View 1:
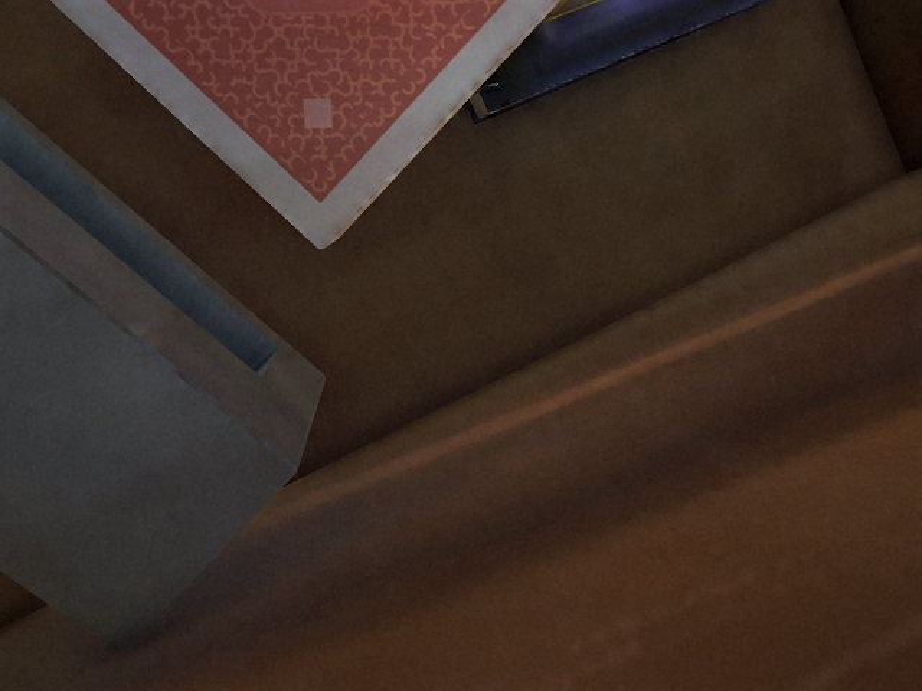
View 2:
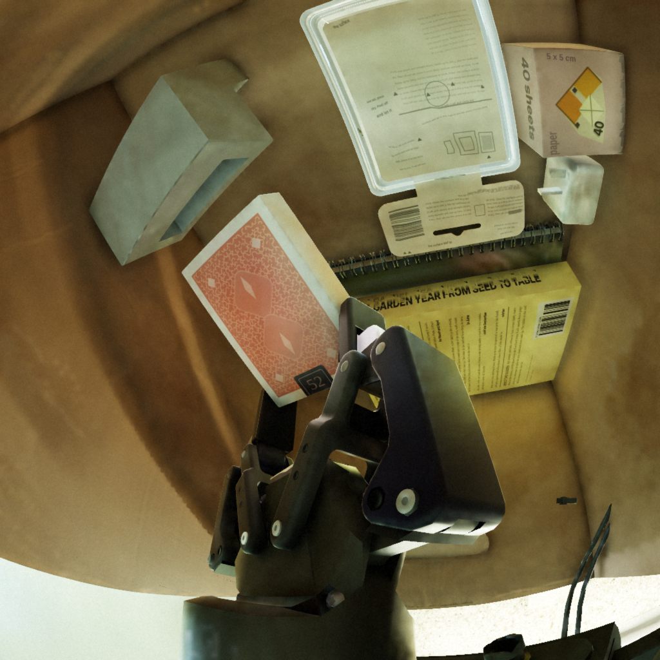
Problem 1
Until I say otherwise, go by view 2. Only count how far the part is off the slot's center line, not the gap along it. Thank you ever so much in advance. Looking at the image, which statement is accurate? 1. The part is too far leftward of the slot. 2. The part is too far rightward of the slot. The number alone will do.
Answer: 2
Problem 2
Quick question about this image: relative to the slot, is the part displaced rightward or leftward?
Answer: It's displaced rightward.
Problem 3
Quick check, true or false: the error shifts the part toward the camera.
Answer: True
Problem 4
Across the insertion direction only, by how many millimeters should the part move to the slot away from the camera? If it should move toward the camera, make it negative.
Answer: +6.7 mm
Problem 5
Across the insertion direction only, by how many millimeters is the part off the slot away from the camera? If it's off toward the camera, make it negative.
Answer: -6.7 mm
